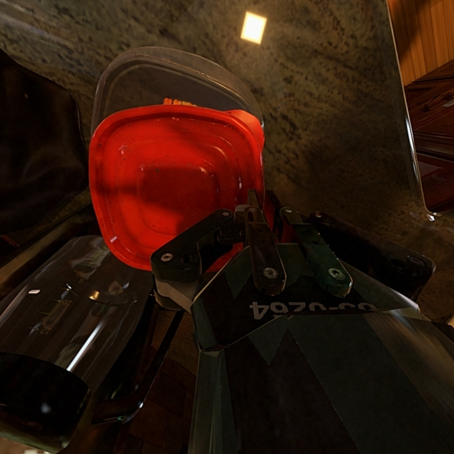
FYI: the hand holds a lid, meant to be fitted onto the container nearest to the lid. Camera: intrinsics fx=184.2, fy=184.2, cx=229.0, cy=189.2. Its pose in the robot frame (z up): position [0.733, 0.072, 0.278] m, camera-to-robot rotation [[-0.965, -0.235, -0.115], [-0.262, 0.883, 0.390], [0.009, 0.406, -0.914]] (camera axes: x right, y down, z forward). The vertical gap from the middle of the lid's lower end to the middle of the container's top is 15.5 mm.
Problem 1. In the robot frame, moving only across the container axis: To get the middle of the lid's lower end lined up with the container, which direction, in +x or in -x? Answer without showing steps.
+x
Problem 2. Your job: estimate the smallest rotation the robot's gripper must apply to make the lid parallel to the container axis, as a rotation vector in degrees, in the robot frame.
[-10, -3, 0]
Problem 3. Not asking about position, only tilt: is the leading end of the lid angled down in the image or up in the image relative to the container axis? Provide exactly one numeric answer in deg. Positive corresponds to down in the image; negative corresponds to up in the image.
10.3
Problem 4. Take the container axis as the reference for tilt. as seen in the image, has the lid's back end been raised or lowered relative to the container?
it's been raised.
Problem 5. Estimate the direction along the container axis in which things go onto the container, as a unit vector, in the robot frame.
[0.00, 0.00, -1.00]
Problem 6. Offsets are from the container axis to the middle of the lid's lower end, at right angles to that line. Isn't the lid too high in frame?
No
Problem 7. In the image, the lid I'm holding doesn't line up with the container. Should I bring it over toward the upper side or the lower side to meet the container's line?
upper
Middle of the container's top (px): [174, 158]
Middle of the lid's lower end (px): [183, 193]
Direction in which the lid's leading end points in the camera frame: [0.00, -0.24, 0.97]
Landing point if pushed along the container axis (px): [186, 187]
